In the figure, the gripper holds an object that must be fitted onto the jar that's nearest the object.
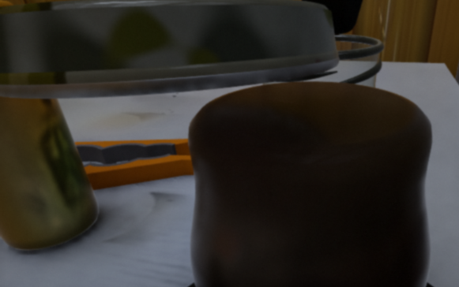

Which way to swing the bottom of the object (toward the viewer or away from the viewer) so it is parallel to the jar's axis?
away
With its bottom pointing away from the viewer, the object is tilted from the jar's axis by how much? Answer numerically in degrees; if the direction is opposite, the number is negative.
-7
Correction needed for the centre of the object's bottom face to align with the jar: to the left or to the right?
right
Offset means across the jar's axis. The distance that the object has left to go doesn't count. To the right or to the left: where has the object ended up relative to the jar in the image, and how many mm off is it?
To the left, 24.6 mm
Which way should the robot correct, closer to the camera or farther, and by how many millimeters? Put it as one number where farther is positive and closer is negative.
+3.5 mm
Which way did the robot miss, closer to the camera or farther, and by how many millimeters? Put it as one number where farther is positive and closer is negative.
-3.5 mm
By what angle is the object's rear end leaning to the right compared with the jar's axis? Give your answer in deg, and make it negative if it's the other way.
-1
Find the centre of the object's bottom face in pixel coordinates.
(184, 72)
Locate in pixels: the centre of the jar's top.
(308, 105)
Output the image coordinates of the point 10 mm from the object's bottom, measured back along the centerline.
(173, 13)
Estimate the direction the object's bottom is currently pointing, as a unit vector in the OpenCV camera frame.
[0.04, 0.92, 0.40]
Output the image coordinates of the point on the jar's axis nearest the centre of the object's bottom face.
(308, 62)
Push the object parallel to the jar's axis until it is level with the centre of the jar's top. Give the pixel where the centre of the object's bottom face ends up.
(192, 117)
